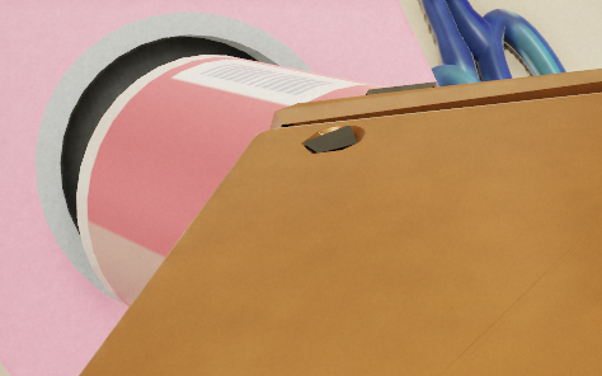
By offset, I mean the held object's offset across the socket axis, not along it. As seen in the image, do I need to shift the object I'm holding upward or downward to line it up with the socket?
upward
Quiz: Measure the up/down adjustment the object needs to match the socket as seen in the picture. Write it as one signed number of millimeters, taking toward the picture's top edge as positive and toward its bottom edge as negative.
+5.8 mm
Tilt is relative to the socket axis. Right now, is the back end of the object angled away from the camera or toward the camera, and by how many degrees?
Away from the camera, 18 degrees
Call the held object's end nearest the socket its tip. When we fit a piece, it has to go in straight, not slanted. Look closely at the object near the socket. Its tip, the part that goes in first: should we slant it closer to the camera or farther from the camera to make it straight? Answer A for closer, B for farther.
B
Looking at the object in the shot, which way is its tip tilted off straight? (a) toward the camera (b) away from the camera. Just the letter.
a
